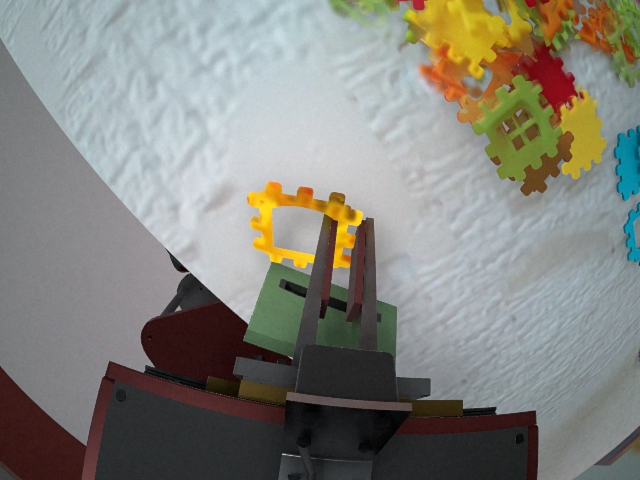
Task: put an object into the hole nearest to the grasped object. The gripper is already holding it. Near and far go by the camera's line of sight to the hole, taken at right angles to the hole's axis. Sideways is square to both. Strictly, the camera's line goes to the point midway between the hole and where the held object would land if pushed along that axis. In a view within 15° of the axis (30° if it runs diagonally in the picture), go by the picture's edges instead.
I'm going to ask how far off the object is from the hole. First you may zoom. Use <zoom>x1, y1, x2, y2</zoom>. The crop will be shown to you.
<zoom>190, 160, 450, 420</zoom>
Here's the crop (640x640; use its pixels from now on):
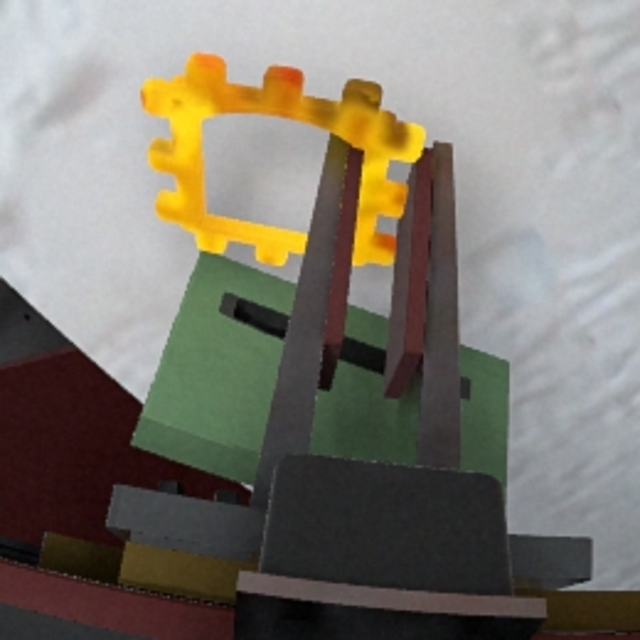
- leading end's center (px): (272, 260)
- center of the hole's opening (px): (350, 350)
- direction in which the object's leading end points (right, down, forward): [-0.08, 0.67, 0.73]
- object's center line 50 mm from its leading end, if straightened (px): (357, 98)
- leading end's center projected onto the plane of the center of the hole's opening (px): (263, 276)

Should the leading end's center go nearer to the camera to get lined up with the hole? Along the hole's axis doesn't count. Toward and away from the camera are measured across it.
yes

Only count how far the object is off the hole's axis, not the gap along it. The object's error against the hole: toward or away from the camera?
Away

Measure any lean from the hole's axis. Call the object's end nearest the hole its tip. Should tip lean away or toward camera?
toward
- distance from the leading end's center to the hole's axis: 26 mm
